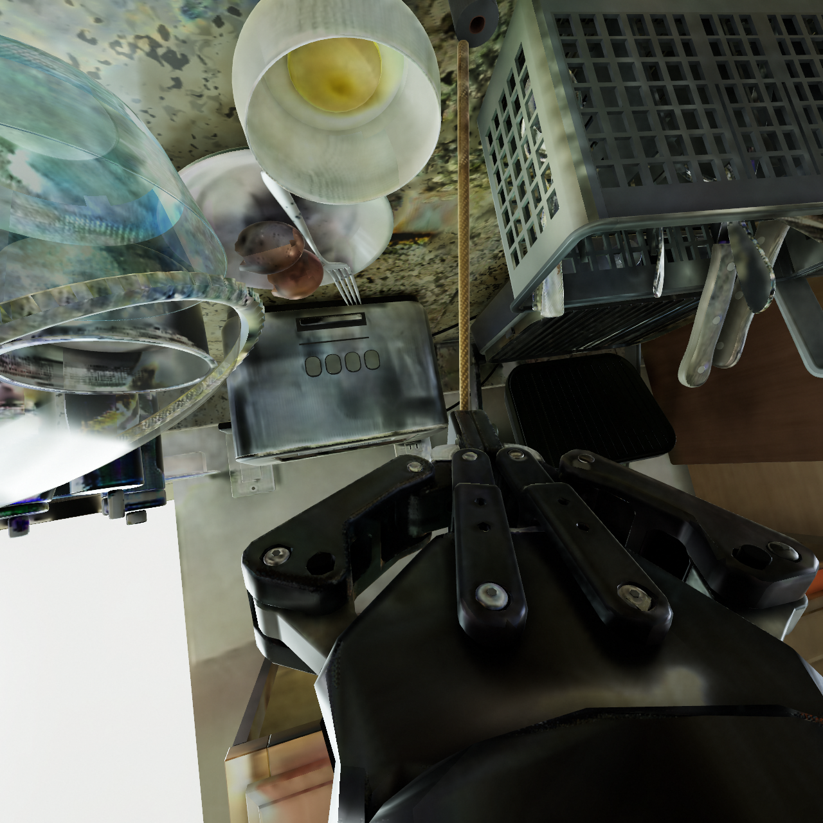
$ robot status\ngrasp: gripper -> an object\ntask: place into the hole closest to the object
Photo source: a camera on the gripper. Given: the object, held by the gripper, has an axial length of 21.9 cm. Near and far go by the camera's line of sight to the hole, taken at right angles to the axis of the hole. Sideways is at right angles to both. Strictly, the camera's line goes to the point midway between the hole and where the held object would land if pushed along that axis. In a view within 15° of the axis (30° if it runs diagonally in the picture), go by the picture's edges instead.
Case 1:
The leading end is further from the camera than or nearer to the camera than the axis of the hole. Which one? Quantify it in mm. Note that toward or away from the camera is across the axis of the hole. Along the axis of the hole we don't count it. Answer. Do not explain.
3.7 mm nearer
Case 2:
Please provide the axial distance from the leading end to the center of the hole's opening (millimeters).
10.0
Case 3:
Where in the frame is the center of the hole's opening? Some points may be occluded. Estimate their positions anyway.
[477, 24]
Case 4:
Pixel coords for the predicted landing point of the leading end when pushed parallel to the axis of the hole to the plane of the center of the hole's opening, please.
[458, 26]
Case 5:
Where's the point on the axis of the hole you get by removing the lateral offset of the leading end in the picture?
[481, 42]
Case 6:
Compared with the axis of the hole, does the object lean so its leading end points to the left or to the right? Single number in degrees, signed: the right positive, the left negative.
11
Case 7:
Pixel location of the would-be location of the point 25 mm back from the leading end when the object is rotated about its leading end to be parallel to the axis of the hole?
[473, 89]
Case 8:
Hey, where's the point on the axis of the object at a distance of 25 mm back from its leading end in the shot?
[463, 94]
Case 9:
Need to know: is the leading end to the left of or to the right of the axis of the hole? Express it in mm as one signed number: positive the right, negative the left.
-8.2
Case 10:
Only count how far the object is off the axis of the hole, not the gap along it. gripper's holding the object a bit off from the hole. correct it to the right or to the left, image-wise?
to the right
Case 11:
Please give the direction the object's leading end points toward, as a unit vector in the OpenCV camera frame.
[0.00, -1.00, 0.07]
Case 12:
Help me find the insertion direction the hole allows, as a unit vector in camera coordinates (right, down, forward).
[-0.18, -0.97, 0.14]
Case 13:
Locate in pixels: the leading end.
[462, 44]
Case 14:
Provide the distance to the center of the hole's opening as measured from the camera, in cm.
26.5 cm
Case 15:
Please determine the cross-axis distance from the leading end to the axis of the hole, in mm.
9.0
